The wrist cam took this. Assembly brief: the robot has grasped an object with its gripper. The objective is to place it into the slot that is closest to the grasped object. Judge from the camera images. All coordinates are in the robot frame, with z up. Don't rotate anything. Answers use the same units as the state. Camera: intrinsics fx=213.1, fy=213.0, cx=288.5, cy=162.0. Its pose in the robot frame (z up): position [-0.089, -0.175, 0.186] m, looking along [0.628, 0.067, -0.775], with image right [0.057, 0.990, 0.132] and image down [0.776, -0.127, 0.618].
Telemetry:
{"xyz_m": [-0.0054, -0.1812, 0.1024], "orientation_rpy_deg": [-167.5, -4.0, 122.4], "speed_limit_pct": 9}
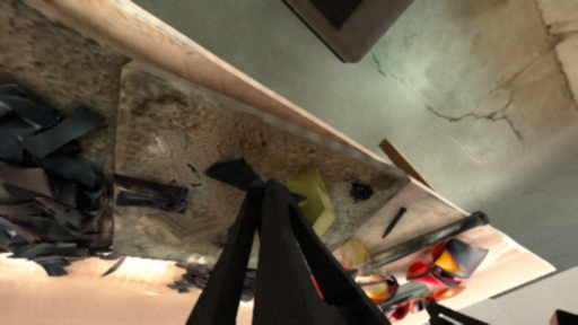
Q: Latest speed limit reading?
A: 9%

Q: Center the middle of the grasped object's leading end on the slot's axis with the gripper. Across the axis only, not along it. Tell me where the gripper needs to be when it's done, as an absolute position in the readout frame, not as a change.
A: [-0.0053, -0.1809, 0.1027]
